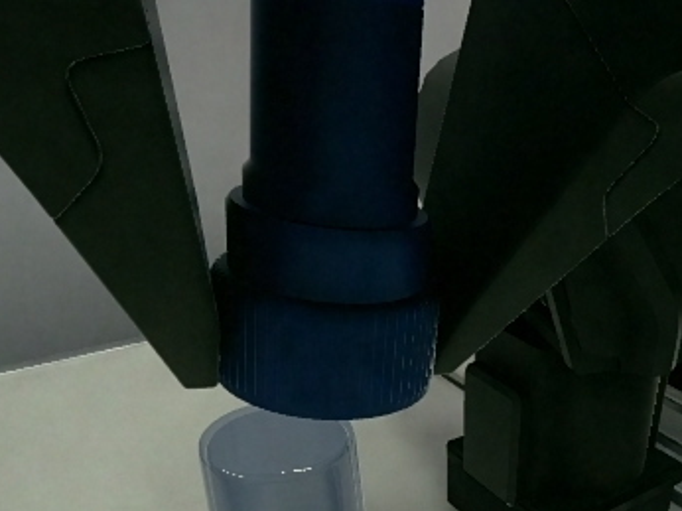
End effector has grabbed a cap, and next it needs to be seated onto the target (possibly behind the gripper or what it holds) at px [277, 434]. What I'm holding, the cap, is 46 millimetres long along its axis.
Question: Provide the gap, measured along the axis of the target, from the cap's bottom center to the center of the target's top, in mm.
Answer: 7
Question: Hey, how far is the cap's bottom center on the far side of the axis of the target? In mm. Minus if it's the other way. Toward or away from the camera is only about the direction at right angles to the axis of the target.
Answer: +2
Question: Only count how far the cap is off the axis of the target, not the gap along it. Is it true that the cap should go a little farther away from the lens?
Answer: No
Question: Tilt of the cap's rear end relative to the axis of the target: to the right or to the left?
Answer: right
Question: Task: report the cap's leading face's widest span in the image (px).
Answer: 216
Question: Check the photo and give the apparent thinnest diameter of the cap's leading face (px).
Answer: 89
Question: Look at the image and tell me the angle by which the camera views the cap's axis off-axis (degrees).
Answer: 65
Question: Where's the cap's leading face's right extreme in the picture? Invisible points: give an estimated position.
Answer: (428, 375)
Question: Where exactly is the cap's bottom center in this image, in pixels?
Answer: (326, 372)
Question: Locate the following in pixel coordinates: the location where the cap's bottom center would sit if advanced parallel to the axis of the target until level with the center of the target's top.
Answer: (331, 420)
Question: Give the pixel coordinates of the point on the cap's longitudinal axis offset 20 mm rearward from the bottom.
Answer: (331, 220)
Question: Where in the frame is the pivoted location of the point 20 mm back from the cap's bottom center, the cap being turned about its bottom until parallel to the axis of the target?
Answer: (310, 220)
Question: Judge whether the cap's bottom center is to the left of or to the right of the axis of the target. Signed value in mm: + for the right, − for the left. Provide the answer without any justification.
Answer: +7
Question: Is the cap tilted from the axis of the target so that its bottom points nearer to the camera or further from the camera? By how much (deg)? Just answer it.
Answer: 1 degree nearer
